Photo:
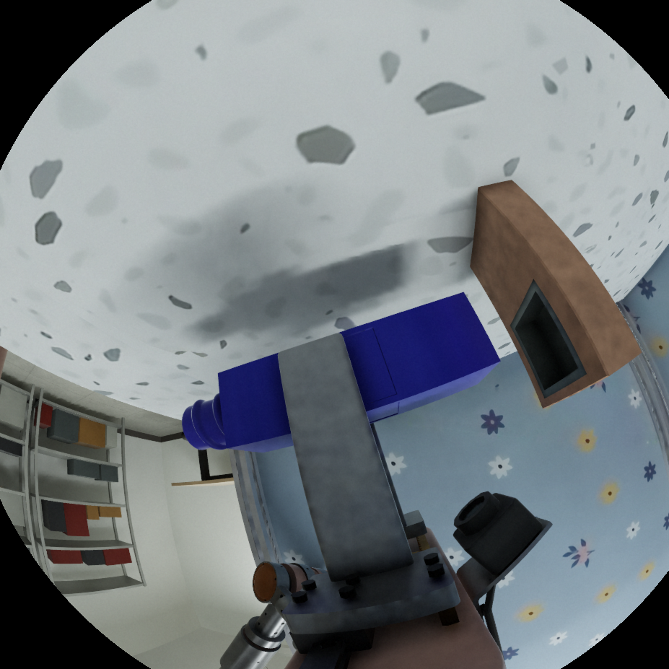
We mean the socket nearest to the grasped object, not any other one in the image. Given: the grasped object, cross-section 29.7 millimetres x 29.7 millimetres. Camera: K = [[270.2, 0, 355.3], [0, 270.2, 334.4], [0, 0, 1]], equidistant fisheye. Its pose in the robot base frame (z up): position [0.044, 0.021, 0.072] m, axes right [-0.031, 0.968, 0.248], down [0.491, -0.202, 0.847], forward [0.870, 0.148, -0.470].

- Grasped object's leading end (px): (472, 341)
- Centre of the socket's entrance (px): (542, 345)
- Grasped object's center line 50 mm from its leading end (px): (354, 382)
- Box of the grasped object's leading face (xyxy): [450, 291, 500, 384]
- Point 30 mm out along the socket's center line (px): (481, 372)
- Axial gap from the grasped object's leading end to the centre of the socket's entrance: 27.9 mm
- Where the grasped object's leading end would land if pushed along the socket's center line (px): (527, 319)
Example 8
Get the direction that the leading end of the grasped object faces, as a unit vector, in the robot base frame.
[-0.18, 0.98, -0.03]
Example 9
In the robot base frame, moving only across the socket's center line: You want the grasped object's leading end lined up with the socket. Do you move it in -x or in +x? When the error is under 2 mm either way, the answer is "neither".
neither
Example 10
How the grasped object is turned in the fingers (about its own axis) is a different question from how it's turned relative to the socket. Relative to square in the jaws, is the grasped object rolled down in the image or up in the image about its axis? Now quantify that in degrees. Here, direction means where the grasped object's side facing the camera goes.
Down, 1°
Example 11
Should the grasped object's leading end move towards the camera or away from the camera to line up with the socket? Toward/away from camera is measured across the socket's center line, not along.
Towards
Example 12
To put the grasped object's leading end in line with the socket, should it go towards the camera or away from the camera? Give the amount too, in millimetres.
Towards, 4.4 mm
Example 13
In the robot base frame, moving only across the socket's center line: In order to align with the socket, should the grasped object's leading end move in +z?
Yes
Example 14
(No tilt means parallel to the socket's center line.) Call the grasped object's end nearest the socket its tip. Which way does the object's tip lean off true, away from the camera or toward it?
Away
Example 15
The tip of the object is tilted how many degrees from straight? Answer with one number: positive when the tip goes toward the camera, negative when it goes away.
-7°
